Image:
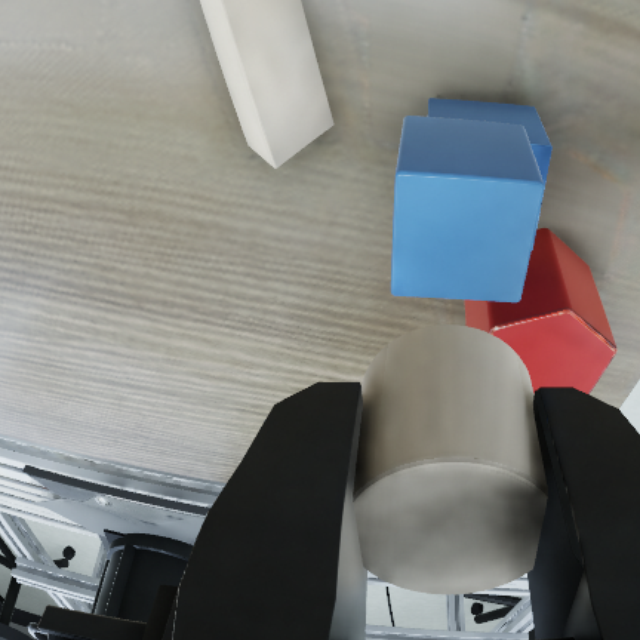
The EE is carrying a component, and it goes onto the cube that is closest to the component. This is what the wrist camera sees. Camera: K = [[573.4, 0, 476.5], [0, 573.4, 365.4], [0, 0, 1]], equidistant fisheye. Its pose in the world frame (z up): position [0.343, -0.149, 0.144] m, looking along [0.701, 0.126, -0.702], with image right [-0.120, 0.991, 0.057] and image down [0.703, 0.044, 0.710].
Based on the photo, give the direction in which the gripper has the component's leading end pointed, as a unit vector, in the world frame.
[0.18, 0.02, -0.98]
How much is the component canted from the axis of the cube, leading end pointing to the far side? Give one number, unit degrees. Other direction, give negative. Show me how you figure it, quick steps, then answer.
Leading end at (446, 395)
30 mm back along its center line: (451, 534)
If it were straight, that would be at (452, 555)
The difference has a component of 18.0 px to the near side
At about 3.29 px/mm, that's 18.0 / 3.29 = 5.5 mm
Its tail end leans asin(5.5 / 30) = 11° that way, so its leading end points to the far side
So: 11
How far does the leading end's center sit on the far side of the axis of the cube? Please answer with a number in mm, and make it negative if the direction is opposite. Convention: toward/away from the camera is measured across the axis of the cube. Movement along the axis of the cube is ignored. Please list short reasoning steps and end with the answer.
Leading end at (446, 395), cube at (463, 242)
Gap along the axis ≈ 26.9 mm
Pushed straight on, it lands at (444, 297)
Its miss has a component of 53.7 px to the far side
Scale that way ≈ 4.09 px/mm
Offset = 53.7 / 4.09 = 13.1 mm
So: 13.1
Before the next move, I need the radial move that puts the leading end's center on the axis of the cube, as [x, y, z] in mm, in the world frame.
[-13.6, 2.5, 0.0]
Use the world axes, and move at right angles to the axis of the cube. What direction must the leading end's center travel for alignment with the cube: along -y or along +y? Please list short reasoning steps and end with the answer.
Move right ≈ 4.2 mm, along [-0.13, 0.99, 0.00]
Move to the far side ≈ -13.1 mm, along [0.99, 0.13, 0.00]
y: 4.2 × 0.99 + -13.1 × 0.13 = 2.5 mm
So: +y
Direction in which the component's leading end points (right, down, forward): [-0.06, -0.57, 0.82]
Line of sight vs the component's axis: 38 deg
